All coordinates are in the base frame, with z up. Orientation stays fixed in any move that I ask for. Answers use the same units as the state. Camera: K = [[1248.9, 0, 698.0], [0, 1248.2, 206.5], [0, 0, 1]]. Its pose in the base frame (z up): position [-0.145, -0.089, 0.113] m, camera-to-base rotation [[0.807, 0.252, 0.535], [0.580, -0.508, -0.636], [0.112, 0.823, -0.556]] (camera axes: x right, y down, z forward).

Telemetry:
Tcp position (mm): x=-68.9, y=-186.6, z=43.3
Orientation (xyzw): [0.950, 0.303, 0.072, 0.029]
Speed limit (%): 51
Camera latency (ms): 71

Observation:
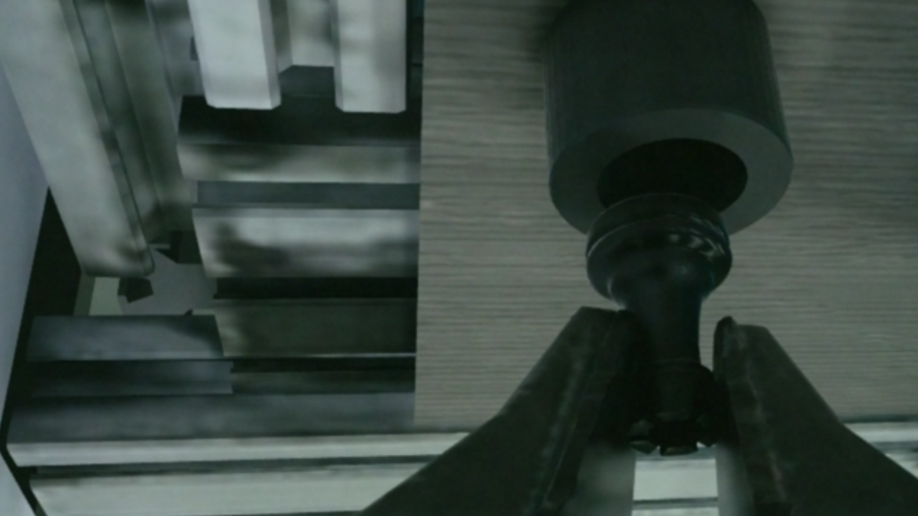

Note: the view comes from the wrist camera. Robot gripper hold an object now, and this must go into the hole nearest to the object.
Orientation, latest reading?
[0.950, 0.303, 0.072, 0.029]
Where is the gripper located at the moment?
x=-68.9, y=-186.6, z=43.3
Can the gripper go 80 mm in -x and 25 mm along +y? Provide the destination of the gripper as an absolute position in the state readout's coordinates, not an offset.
x=-148.9, y=-161.6, z=43.3
